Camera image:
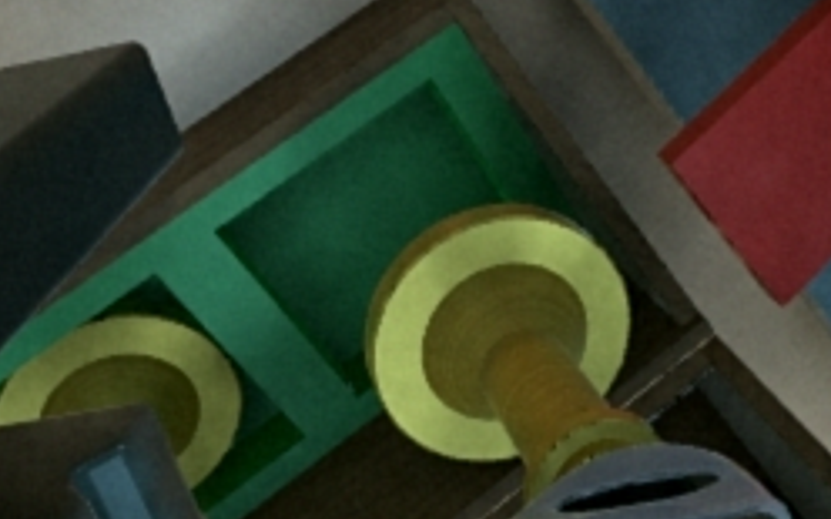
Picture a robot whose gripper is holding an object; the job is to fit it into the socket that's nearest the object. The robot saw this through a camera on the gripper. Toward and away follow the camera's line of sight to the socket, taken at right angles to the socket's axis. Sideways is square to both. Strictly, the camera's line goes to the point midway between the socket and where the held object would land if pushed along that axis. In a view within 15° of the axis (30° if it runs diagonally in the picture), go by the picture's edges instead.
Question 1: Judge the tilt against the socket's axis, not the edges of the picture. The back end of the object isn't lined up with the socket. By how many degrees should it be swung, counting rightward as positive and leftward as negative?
+3°

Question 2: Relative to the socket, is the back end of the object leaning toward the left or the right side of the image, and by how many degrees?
Toward the left side, 3 degrees

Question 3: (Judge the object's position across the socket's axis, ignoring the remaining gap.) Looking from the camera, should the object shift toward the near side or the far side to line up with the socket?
Near side

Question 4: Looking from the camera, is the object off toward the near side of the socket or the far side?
Far side

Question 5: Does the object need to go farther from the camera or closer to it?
Closer to the camera, by 3.3 mm.

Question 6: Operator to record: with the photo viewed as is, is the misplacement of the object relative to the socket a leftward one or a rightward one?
Rightward

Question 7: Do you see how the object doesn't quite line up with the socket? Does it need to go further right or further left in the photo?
It needs to go further left.

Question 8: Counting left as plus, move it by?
5.0 mm

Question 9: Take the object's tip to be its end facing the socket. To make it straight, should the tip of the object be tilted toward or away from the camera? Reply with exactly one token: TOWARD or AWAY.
TOWARD

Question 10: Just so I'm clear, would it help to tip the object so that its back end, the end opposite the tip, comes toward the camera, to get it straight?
No
